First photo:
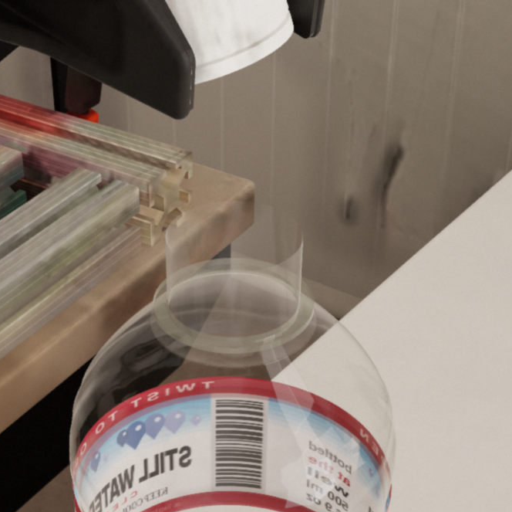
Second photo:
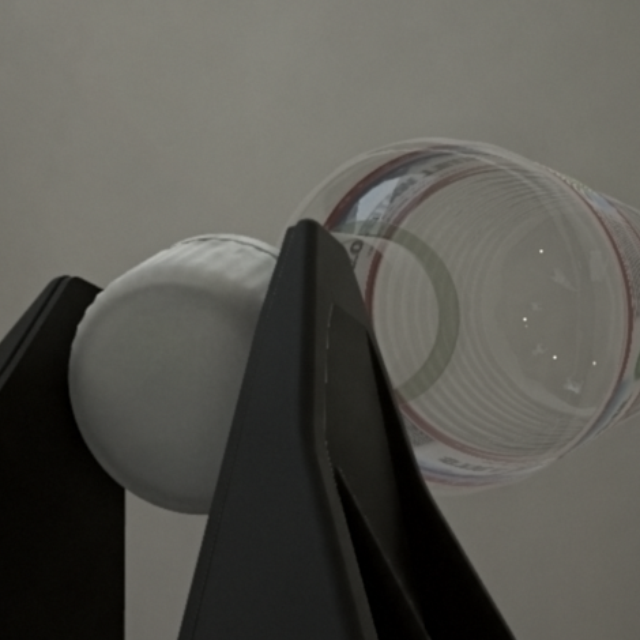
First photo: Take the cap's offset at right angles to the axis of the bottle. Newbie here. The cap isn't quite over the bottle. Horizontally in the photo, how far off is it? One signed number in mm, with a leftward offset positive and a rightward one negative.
+4.0 mm
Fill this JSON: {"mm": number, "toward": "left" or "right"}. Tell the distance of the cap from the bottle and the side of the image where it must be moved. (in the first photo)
{"mm": 4.0, "toward": "right"}
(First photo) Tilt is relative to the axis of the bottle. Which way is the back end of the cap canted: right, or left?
It's canted left.
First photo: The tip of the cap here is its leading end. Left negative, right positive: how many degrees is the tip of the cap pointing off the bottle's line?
17°
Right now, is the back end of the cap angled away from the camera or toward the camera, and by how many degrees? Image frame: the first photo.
Away from the camera, 6 degrees
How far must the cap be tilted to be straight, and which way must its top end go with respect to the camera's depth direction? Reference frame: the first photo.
6 degrees, top end toward the camera
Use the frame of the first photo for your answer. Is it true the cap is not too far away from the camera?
No
